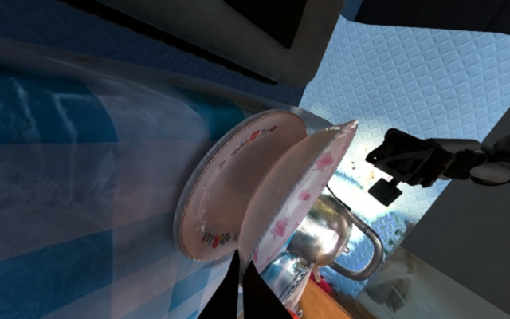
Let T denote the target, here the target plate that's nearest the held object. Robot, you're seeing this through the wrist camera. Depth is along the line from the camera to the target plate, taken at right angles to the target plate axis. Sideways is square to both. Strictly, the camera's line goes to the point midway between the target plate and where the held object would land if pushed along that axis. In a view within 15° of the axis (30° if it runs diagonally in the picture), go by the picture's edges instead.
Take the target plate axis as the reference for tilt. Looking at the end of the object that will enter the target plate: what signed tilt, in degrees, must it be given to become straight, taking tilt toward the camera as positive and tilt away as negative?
-7°

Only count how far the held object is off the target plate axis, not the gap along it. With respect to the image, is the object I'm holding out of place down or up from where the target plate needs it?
up

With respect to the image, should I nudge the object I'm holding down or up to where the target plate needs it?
down
